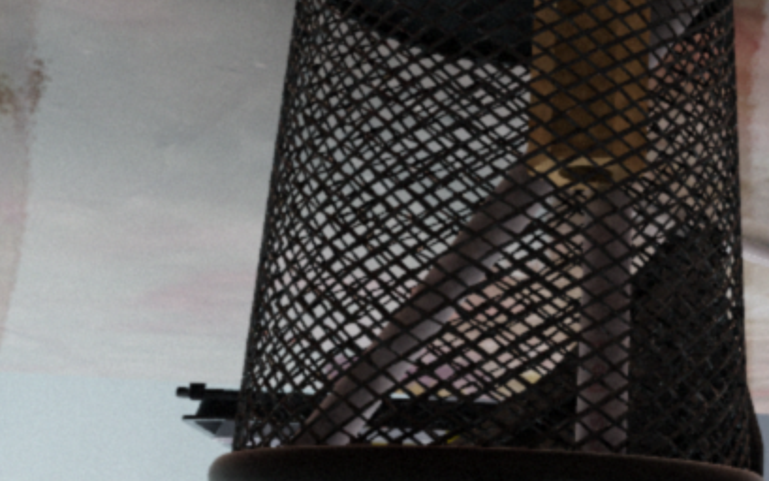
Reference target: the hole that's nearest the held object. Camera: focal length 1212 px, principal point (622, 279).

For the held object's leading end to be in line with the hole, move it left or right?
Left

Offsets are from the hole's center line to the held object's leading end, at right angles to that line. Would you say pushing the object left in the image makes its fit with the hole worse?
No

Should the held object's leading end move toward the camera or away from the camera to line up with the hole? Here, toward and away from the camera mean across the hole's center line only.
Toward

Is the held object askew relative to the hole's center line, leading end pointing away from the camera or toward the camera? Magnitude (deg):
Away, 12°

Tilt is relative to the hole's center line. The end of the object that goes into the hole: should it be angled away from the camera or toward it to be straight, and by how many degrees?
Toward the camera, 12°
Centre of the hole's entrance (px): (585, 173)
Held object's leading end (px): (609, 186)
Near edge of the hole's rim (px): (585, 165)
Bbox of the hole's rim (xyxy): [558, 165, 613, 182]
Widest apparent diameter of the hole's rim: 55 px
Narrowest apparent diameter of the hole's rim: 17 px
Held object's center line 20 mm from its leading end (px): (605, 302)
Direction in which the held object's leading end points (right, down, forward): [0.02, -0.91, 0.42]

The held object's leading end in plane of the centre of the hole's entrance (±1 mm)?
Yes
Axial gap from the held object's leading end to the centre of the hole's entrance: 0.8 mm
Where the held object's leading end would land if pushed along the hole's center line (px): (609, 181)
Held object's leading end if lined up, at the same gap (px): (585, 179)
